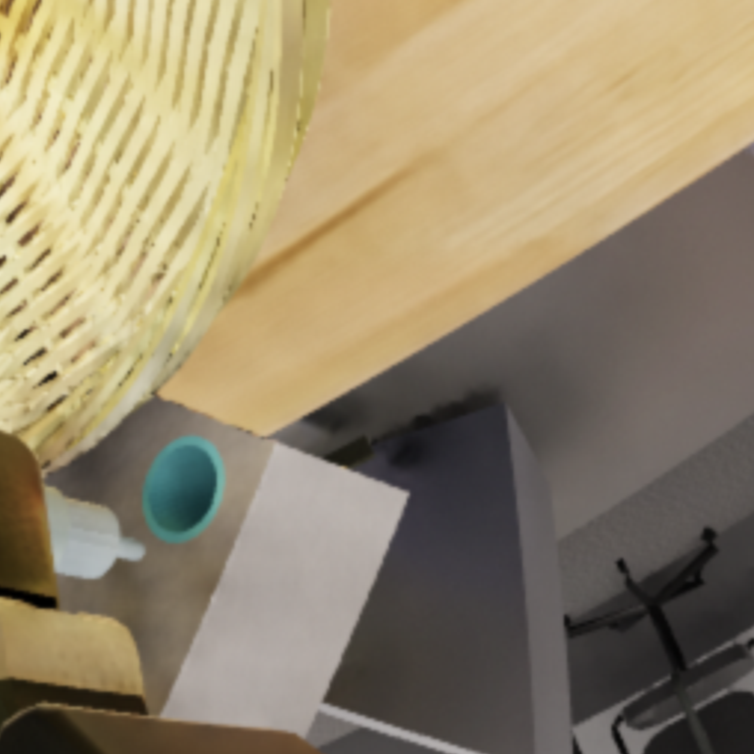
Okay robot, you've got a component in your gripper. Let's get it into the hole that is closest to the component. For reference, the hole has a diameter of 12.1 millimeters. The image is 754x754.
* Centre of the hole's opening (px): (182, 488)
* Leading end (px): (142, 551)
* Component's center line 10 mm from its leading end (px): (83, 540)
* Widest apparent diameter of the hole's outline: 90 px
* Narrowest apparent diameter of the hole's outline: 64 px
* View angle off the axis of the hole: 44°
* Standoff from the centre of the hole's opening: 4.4 mm
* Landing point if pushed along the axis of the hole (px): (165, 557)
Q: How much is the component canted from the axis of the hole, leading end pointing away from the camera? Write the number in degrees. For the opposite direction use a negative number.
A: -3
